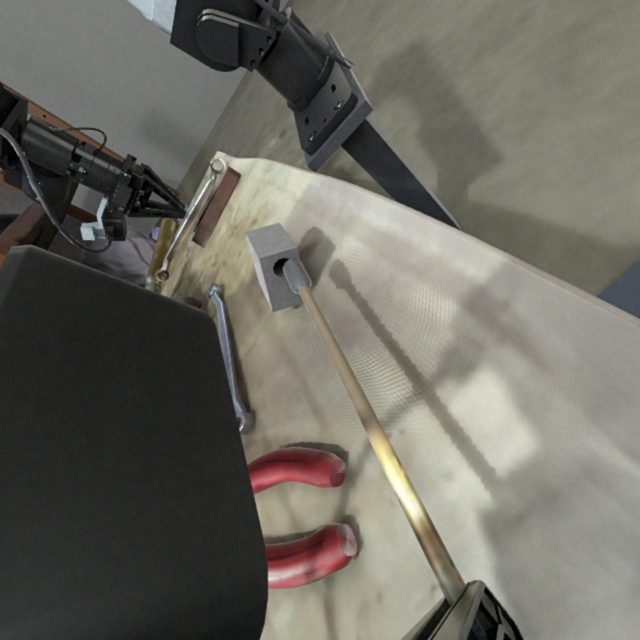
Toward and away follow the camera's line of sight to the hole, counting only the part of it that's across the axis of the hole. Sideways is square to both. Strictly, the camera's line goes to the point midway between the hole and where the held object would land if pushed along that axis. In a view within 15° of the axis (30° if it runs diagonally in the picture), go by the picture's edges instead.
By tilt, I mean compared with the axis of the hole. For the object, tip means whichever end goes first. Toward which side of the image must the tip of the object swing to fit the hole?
Left
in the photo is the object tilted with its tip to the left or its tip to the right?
right
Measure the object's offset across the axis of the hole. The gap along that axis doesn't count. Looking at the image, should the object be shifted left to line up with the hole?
Yes
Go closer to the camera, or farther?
Farther.
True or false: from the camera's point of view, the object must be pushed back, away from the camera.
True
